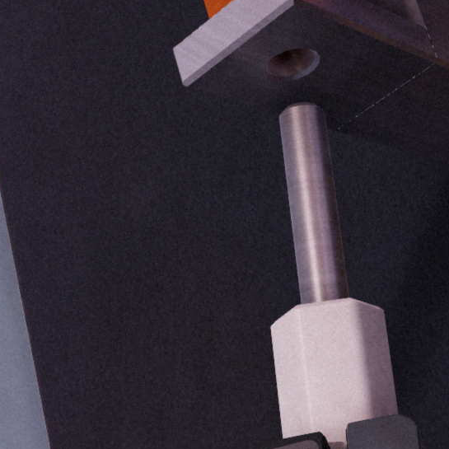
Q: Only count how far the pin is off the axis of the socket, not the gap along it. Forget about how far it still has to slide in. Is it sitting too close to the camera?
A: No

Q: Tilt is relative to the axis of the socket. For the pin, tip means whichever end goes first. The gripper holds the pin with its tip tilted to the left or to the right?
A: The tip is tilted to the right.

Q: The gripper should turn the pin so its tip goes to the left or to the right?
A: So the tip goes to the left.
